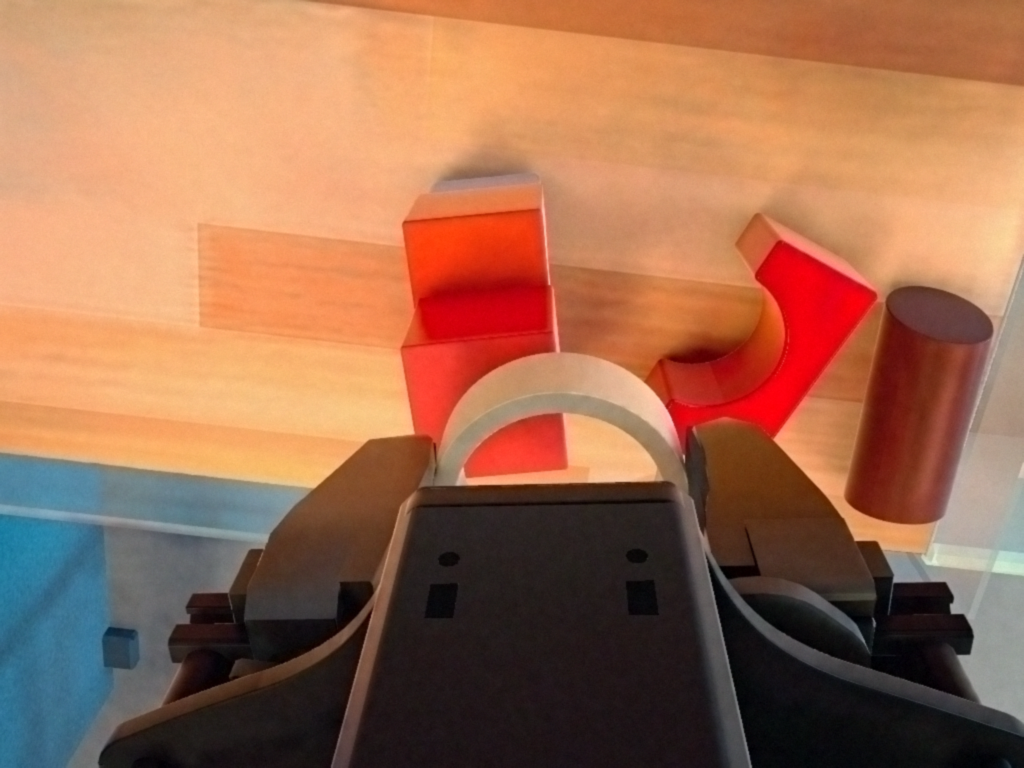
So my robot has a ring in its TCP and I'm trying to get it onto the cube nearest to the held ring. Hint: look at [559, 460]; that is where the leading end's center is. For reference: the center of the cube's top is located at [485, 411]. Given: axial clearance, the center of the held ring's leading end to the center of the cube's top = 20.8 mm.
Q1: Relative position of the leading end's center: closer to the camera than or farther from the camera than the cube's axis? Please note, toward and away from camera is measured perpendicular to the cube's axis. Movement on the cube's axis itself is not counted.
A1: Closer
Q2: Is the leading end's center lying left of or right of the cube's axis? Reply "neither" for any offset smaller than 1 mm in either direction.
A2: Right
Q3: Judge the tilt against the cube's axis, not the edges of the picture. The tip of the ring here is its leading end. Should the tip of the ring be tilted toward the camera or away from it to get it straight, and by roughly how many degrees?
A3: Away from the camera, 2°
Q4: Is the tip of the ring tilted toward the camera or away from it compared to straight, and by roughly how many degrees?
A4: Toward the camera, 2°
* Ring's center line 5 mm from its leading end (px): [559, 475]
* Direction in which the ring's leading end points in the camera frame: [0.04, -0.43, 0.90]
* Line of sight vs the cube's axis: 25°
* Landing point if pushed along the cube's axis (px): [558, 409]
